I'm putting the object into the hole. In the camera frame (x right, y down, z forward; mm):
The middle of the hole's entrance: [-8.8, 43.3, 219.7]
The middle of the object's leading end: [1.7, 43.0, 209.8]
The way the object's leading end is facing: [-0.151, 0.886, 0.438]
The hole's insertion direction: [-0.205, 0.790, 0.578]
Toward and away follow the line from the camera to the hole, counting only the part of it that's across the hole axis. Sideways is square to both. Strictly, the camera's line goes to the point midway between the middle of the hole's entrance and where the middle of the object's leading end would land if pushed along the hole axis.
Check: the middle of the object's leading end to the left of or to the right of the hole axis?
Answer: right
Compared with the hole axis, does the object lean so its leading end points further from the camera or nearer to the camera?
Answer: nearer
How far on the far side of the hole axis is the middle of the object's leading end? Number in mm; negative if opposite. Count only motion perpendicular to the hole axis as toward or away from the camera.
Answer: -6
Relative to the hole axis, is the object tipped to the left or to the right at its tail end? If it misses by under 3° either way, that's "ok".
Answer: left
